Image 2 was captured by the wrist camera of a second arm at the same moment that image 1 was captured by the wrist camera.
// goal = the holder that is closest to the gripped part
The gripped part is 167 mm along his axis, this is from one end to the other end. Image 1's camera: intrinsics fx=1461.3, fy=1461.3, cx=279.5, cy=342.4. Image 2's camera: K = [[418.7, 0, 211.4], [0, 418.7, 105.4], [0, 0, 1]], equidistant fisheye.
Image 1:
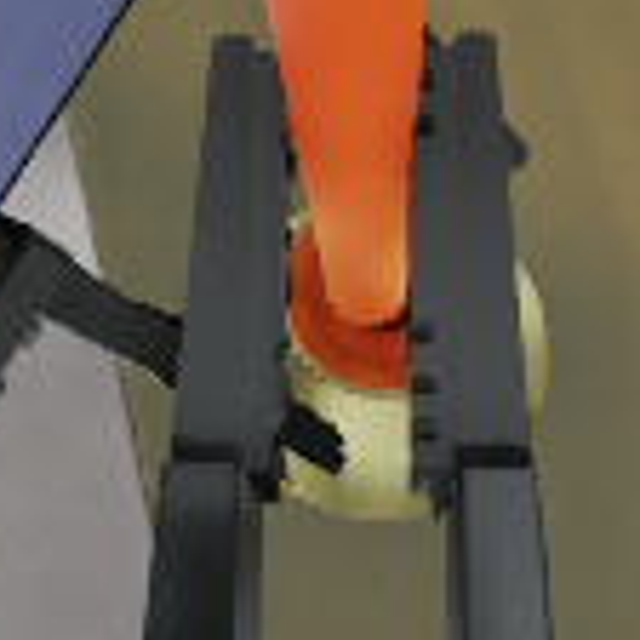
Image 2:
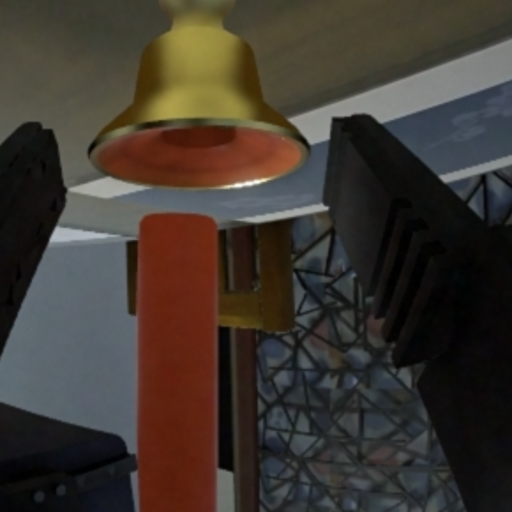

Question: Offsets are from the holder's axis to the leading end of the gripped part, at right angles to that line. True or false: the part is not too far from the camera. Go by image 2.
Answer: True
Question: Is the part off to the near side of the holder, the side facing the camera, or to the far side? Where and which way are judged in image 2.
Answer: near
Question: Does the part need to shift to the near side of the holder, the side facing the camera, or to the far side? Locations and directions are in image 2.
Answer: far
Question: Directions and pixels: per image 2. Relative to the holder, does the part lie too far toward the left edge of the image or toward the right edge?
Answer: It lies too far toward the left edge.
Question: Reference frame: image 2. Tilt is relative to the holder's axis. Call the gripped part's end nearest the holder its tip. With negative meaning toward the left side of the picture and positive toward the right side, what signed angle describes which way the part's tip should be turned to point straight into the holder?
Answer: -1.5°
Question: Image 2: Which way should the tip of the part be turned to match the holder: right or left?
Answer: Left
